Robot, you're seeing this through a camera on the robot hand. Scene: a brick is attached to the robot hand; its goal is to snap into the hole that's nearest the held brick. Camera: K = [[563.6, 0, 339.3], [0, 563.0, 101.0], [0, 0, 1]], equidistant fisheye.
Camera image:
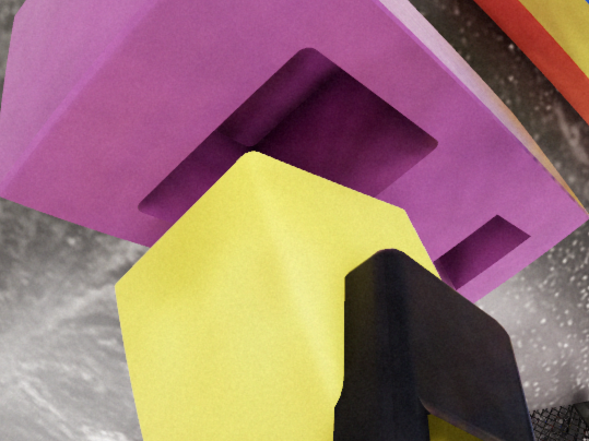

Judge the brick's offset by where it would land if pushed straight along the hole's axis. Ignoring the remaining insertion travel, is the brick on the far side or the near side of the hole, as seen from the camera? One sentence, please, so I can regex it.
It is on the far side.

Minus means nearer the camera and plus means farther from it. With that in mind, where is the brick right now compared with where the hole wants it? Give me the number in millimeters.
+2 mm

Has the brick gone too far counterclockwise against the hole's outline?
Yes

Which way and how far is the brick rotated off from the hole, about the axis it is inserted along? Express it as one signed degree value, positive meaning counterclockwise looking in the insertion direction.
+4°

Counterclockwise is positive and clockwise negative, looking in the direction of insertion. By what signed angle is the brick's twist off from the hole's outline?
+4°

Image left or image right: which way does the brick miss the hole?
Image left
